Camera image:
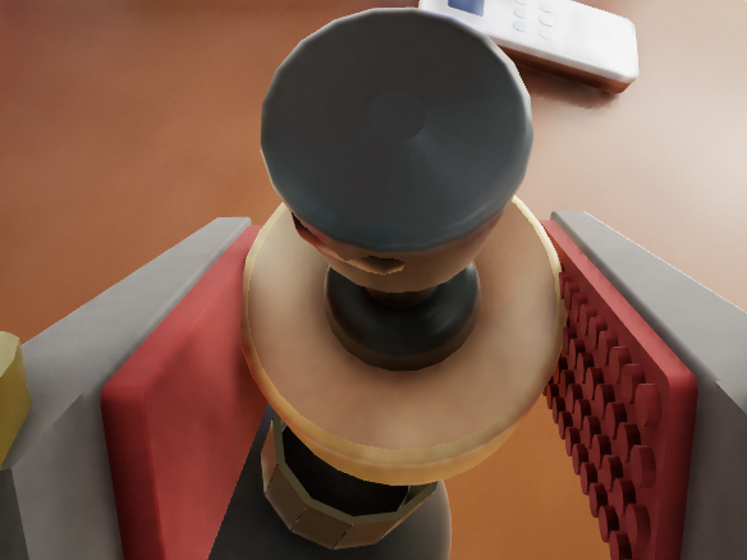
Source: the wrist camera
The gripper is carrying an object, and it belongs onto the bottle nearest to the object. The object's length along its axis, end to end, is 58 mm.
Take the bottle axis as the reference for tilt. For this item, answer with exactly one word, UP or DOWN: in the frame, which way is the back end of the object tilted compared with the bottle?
DOWN

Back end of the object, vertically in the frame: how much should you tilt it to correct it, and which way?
11°, up

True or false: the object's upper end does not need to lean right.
false

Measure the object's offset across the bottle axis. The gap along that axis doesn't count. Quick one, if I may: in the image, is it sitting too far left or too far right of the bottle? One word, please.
left

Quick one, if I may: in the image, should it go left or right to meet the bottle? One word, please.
right
